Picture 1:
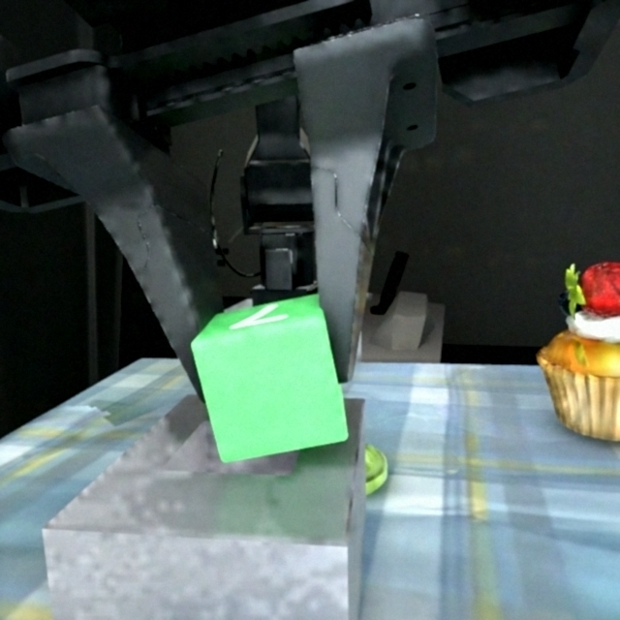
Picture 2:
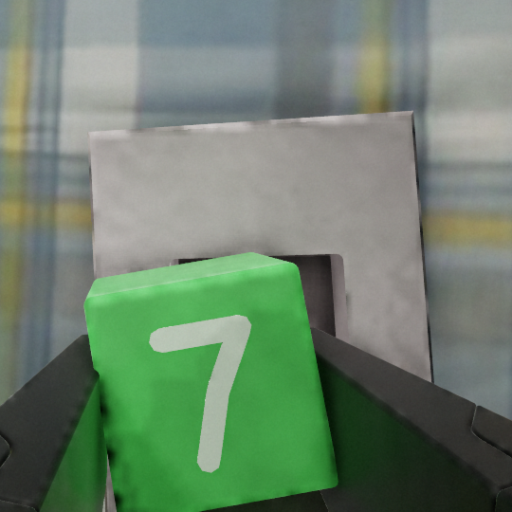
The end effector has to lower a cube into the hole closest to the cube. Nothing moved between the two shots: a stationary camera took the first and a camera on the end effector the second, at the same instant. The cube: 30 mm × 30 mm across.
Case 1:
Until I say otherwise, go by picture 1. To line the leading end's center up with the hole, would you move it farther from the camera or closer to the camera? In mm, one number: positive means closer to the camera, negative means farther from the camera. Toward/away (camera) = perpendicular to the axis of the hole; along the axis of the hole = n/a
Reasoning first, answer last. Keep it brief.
Picture 1: leading end at (288, 426), hole at (242, 444)
Picture 2: leading end at (188, 348), hole at (259, 343)
Let g be the gap along the axis, d the offset away from picture 1's camera, and s the offset to the right in picture 1
s ≈ 12.1 mm
In picture 1 it looks 3.6 mm out along the axis: 0.92 g + 0.4 d - 0.02 s = 3.6
In picture 2 it looks 0.1 mm out along the axis: 0.23 g + 0.96 d + 0.17 s = 0.1
Solving: g = 5.7 mm, d = -3.4 mm
Answer: -3.4
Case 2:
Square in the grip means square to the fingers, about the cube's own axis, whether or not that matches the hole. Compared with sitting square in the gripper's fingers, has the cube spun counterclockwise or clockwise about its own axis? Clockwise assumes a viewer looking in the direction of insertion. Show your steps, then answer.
Across its leading end, its midline runs from (231, 437) to (345, 415)
Square in the fingers, that would run from (233, 433) to (345, 419)
So it's rolled about 8° counterclockwise
Answer: Counterclockwise
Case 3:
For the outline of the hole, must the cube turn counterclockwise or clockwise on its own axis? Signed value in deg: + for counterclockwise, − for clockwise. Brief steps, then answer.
Across its leading end, its midline runs from (231, 437) to (345, 415)
Matched to the hole, that would run from (232, 434) to (345, 418)
So it's rolled about 7° counterclockwise
Answer: -7
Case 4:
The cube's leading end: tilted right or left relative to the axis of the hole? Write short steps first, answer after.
Leading end at (288, 426)
30 mm back along its center line: (262, 314)
If it were straight, that would be at (284, 311)
The difference has a component of 22.0 px left
At about 4.06 px/mm, that's 22.0 / 4.06 = 5.4 mm
Its tail end leans asin(5.4 / 30) = 10° that way, so its leading end points right
Answer: Right
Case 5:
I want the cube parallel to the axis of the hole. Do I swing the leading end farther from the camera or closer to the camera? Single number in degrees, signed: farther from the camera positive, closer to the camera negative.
0
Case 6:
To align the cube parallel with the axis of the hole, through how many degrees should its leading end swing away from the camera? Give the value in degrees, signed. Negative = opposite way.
0
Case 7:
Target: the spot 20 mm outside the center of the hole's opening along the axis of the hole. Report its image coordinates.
(238, 371)
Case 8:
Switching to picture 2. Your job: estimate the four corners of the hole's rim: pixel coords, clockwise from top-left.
(169, 259), (342, 253), (355, 432), (178, 430)
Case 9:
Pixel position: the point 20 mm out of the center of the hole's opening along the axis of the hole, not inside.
(263, 374)
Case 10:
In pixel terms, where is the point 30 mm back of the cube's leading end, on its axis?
(210, 392)
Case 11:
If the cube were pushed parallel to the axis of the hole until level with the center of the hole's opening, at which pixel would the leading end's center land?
(190, 341)
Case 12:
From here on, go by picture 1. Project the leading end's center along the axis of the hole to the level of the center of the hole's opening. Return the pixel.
(288, 447)
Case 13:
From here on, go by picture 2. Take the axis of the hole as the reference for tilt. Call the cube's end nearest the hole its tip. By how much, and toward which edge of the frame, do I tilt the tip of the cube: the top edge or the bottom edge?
3° toward the top edge
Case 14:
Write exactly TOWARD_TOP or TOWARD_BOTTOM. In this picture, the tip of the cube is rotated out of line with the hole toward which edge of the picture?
TOWARD_BOTTOM
